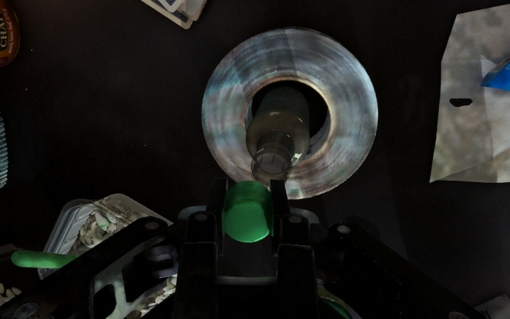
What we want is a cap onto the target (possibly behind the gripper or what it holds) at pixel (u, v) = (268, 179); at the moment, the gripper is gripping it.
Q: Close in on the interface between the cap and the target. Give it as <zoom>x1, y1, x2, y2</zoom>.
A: <zoom>210, 140, 310, 240</zoom>
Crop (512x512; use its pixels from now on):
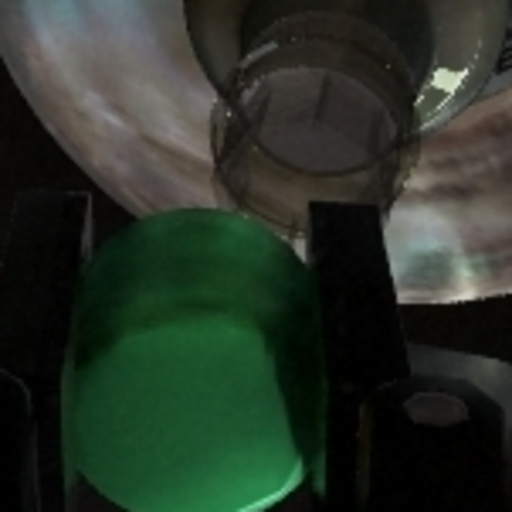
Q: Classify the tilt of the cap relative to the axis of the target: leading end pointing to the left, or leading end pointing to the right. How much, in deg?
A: left, 9°
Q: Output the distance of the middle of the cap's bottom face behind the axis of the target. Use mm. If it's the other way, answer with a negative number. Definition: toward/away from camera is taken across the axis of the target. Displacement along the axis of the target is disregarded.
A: +4.7
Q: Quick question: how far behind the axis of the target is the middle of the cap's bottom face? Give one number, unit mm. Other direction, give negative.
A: +4.7
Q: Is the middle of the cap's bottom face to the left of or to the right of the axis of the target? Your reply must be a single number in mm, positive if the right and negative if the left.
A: -7.5
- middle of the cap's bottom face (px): (196, 315)
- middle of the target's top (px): (299, 201)
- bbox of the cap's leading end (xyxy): [73, 205, 319, 418]
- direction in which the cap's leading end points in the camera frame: [-0.01, -0.42, 0.91]
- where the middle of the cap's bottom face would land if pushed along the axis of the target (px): (225, 220)
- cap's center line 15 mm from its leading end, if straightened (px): (171, 394)
